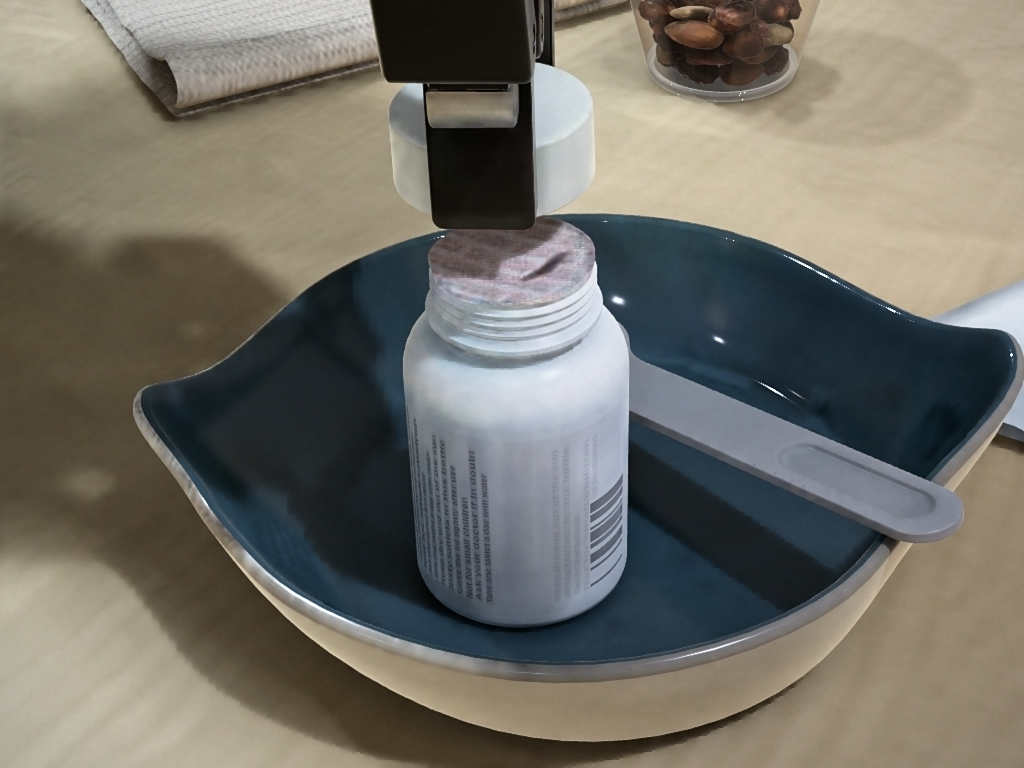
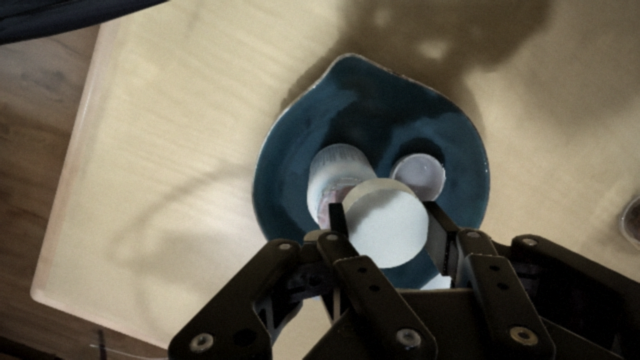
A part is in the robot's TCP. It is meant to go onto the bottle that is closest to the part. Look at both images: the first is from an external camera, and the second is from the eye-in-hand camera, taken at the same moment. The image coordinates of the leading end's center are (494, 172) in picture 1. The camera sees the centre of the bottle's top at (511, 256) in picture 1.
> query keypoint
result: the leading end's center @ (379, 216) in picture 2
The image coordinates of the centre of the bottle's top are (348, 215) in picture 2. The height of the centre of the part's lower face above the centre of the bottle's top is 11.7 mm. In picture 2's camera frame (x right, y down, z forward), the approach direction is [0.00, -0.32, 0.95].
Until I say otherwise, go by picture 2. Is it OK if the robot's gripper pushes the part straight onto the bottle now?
Not yet. Shift the part 16.3 mm to the left. Then slide it straight on.
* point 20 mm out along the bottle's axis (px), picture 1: (508, 175)
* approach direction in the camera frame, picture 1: [0.03, 0.81, 0.59]
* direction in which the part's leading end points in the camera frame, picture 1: [0.05, 0.81, 0.59]
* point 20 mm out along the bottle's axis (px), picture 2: (352, 231)
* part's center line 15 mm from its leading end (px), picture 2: (384, 228)
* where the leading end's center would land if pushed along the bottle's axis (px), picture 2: (376, 207)
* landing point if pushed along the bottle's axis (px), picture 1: (496, 218)
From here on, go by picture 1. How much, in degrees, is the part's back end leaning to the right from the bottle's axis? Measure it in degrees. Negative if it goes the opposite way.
-1
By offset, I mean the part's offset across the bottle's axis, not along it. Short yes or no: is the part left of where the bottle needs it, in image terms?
Yes
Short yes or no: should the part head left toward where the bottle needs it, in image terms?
No
